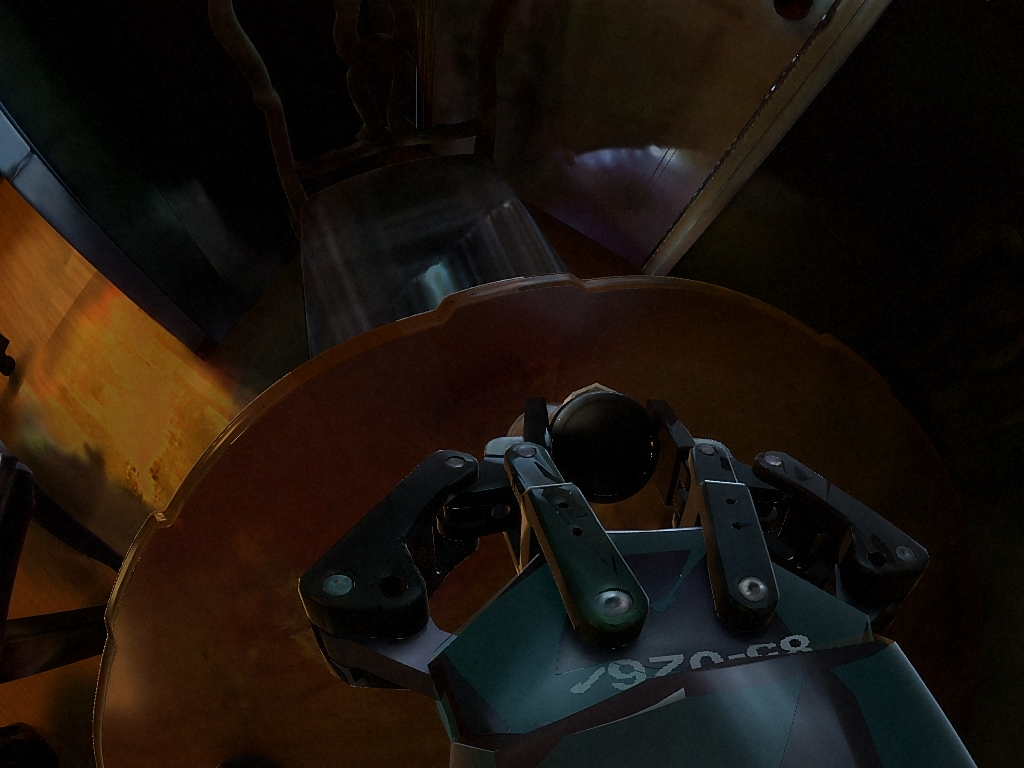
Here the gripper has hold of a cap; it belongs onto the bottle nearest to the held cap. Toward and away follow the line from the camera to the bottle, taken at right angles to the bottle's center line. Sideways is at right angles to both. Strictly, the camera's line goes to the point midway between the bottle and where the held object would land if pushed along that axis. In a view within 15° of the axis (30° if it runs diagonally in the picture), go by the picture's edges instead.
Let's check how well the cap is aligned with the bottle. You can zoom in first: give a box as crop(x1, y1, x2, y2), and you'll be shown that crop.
crop(460, 320, 730, 590)
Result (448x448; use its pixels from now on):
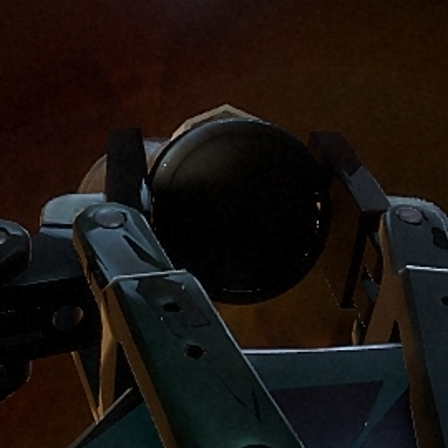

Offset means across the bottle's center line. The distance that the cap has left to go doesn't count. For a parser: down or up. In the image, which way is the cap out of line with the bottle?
down

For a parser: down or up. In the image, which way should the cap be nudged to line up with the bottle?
up

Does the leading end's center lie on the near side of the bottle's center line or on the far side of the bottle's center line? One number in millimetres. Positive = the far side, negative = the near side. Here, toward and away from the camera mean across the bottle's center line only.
-18

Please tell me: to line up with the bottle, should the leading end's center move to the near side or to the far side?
Far side

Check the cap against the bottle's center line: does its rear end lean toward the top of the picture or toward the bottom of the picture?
Down

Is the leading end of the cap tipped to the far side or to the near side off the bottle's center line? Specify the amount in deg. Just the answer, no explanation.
14° to the far side

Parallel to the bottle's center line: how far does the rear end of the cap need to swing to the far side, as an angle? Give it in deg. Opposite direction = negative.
14

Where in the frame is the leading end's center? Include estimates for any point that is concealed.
(225, 204)

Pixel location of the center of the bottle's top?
(229, 161)

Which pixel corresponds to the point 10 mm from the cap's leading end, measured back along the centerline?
(235, 208)

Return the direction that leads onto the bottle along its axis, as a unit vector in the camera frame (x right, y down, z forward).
[-0.15, 0.29, 0.95]

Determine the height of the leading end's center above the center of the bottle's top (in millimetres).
28

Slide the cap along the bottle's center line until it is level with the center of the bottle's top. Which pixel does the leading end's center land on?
(188, 224)

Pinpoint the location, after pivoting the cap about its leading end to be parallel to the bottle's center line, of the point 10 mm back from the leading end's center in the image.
(241, 195)

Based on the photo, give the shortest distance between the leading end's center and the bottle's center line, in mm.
19
